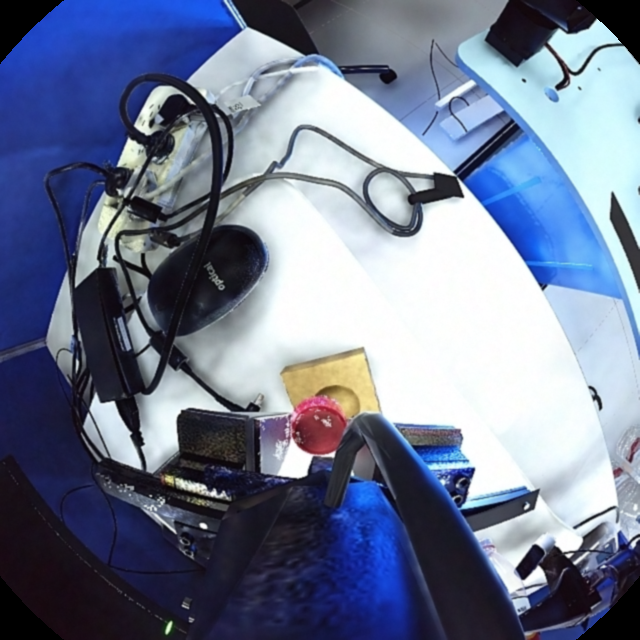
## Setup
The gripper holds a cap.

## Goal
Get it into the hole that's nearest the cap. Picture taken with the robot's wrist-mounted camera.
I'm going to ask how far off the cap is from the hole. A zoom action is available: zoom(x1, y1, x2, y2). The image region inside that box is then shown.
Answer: zoom(270, 340, 410, 480)
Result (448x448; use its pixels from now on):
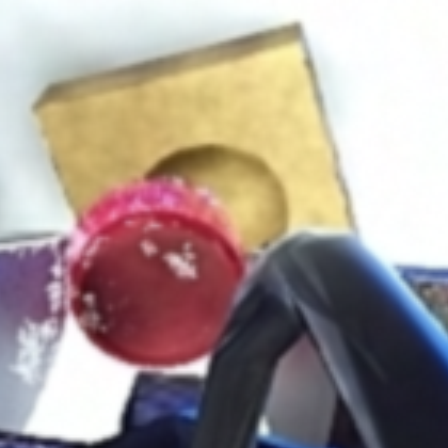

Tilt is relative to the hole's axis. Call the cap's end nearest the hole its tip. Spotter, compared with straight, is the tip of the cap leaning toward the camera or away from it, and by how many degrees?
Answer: Away from the camera, 11°

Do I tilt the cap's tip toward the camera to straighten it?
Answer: Yes.

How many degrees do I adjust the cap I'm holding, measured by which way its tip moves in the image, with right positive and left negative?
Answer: 6°

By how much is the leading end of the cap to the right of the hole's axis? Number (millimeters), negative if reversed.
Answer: -9.4

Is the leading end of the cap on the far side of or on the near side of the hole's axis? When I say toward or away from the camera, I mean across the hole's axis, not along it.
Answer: Near side

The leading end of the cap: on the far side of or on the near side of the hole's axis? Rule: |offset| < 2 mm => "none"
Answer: Near side
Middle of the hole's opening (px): (211, 214)
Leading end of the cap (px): (154, 252)
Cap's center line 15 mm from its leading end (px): (154, 284)
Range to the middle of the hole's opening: 20.5 cm
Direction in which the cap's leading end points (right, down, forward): [0.00, -0.04, 1.00]
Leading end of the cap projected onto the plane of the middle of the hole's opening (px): (177, 178)
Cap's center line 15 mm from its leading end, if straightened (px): (141, 295)
